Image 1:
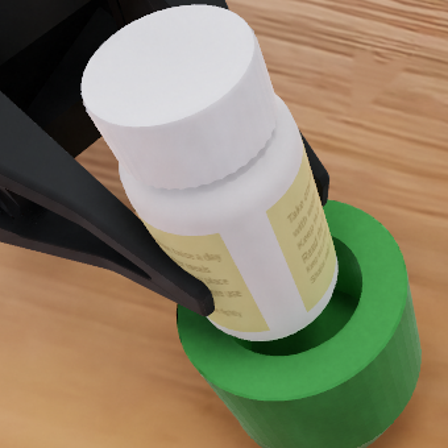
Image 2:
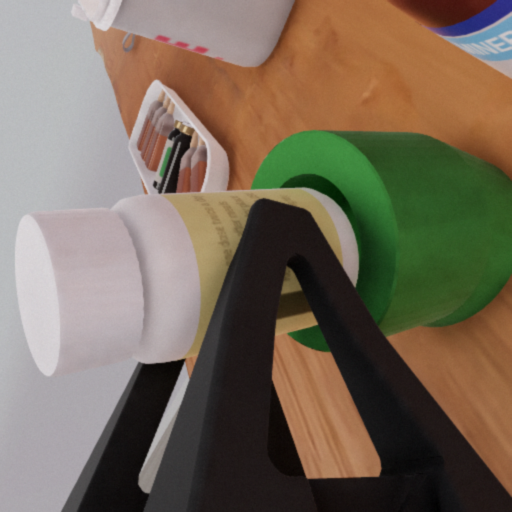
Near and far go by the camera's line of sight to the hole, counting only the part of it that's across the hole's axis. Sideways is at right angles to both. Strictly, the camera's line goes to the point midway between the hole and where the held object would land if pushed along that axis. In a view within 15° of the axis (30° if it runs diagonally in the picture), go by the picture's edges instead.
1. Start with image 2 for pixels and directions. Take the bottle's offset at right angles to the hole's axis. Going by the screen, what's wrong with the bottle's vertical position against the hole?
It's low
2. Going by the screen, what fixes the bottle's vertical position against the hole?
Bring it higher
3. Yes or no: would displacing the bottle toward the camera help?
No
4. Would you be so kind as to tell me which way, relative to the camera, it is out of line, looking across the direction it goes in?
Toward the camera
